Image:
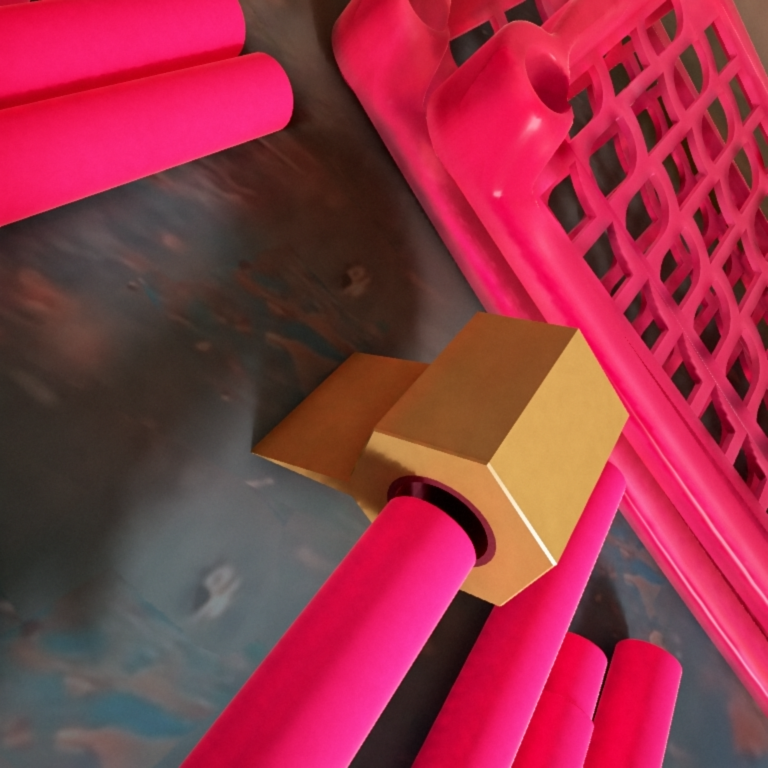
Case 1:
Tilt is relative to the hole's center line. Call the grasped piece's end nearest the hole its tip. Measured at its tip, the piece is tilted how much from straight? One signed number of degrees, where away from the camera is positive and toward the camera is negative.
-3.1°
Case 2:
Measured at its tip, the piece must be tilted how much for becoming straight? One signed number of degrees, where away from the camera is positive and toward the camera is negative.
+3.1°
